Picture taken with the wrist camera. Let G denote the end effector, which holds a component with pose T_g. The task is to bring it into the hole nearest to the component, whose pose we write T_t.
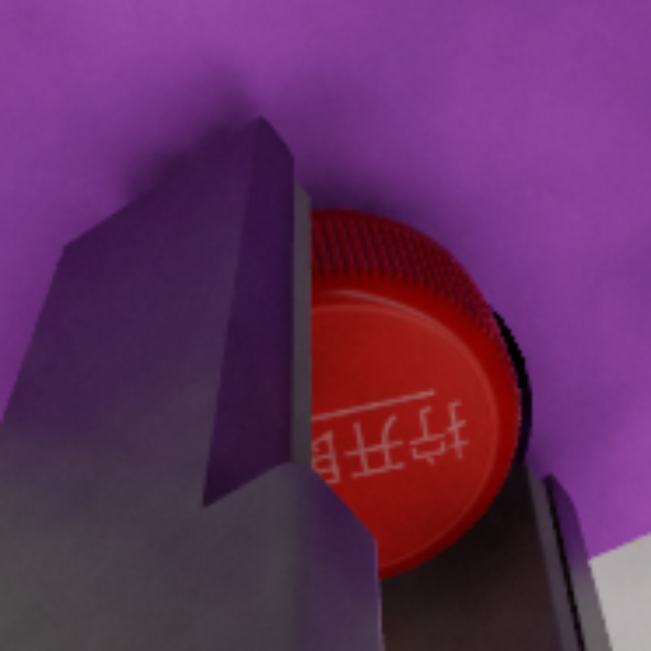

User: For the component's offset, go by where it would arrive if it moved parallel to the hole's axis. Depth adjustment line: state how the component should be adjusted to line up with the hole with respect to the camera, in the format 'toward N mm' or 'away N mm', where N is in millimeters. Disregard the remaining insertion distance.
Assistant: away 6.4 mm
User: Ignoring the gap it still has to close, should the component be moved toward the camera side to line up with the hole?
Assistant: No
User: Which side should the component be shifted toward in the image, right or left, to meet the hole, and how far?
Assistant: Right, 0.9 mm
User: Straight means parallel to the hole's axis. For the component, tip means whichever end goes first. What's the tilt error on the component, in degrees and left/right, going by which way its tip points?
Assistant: 8° left
